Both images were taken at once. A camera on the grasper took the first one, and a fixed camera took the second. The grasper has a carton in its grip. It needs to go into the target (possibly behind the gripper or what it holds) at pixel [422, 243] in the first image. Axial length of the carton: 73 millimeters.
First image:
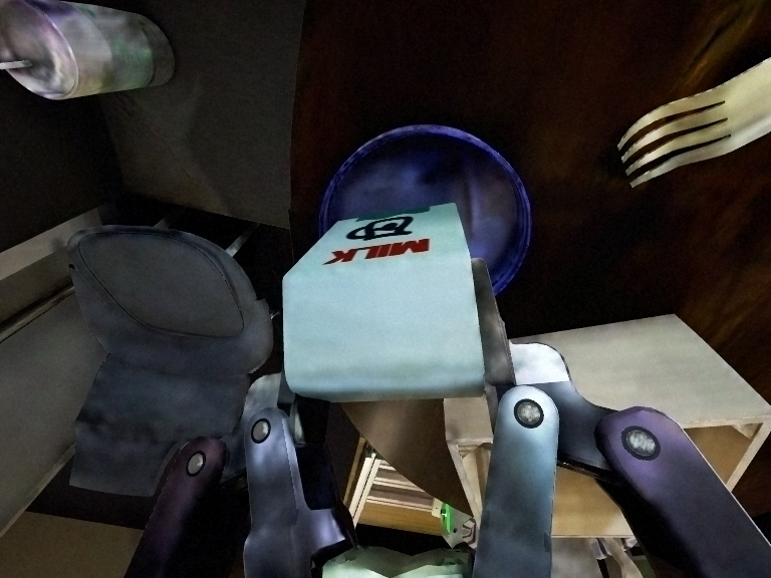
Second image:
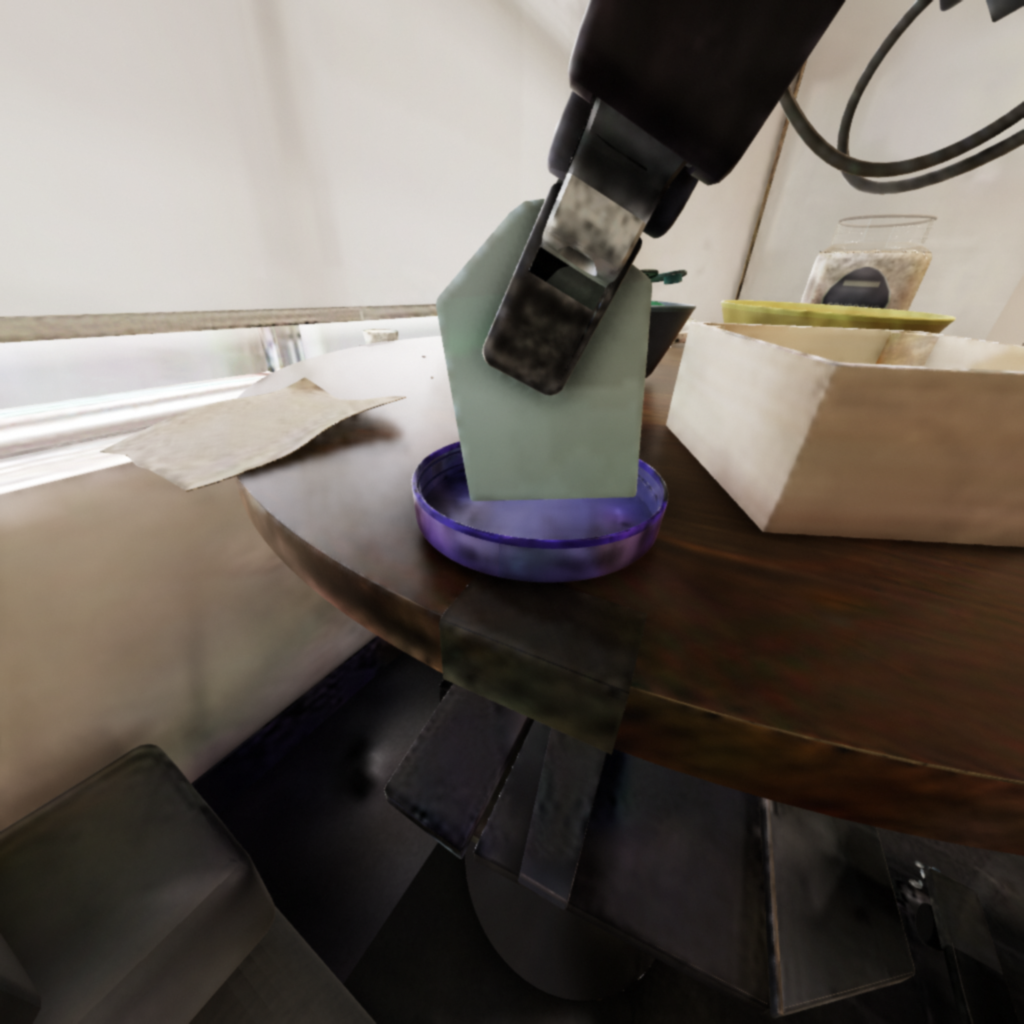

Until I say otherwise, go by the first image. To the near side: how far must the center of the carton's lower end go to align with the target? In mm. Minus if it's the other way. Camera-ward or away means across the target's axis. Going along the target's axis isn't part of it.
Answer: 7.4
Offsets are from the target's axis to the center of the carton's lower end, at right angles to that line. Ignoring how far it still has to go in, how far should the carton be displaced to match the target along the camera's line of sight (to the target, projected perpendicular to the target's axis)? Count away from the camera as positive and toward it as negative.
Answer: -7.4 mm
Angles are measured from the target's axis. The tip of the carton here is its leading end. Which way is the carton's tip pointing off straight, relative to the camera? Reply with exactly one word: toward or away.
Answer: away
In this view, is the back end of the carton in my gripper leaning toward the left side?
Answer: Yes
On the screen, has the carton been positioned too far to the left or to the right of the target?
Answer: It has been positioned too far to the left.
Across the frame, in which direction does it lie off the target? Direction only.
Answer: left
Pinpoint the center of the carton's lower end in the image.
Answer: (405, 265)
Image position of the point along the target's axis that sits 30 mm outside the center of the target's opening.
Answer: (423, 279)
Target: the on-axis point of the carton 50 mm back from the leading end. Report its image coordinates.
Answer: (393, 330)
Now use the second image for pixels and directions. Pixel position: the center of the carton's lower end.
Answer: (555, 466)
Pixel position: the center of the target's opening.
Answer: (539, 473)
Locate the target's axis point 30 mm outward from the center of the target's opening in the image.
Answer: (545, 394)
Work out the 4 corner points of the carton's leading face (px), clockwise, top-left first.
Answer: (498, 442), (622, 438), (637, 500), (470, 502)
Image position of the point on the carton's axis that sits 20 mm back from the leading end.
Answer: (553, 410)
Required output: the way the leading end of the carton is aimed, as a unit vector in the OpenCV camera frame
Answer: [0.09, 0.86, 0.50]
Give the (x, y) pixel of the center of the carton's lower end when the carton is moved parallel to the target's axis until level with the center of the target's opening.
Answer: (553, 485)
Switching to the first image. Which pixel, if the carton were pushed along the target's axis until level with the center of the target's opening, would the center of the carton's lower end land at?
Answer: (405, 257)
